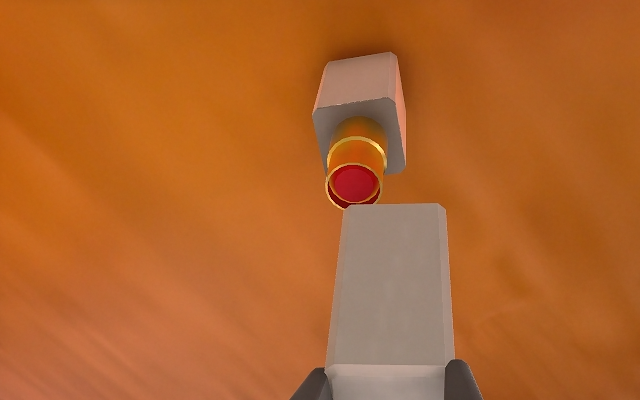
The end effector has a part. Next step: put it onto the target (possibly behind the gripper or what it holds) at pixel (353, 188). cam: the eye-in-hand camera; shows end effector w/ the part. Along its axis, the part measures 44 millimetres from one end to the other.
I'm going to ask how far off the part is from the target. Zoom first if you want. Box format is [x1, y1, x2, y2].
[220, 30, 590, 400]
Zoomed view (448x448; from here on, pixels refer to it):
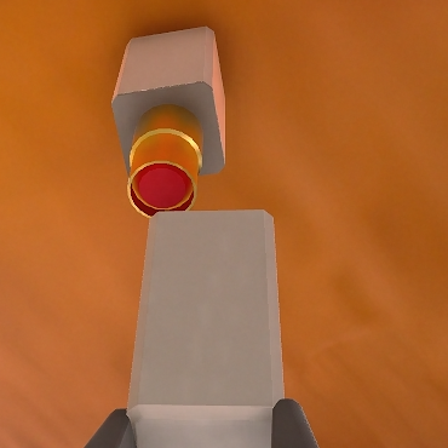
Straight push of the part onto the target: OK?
No. Swing the part's back end 6° to the near side, pivoting on its leading end. Shift the part 10.1 mm left and 5.6 mm to the near side. Then guide it straight on.
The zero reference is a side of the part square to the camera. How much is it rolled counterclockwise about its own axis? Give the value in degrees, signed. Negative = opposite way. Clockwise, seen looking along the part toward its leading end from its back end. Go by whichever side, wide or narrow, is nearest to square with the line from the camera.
3
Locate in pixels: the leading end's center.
[212, 257]
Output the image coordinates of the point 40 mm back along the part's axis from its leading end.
[208, 440]
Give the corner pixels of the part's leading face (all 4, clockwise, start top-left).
[148, 211], [273, 209], [272, 301], [157, 301]
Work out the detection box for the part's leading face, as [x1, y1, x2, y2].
[148, 209, 273, 301]
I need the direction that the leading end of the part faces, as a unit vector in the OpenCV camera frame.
[0.10, -0.61, 0.79]
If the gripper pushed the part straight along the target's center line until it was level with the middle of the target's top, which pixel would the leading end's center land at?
[213, 220]
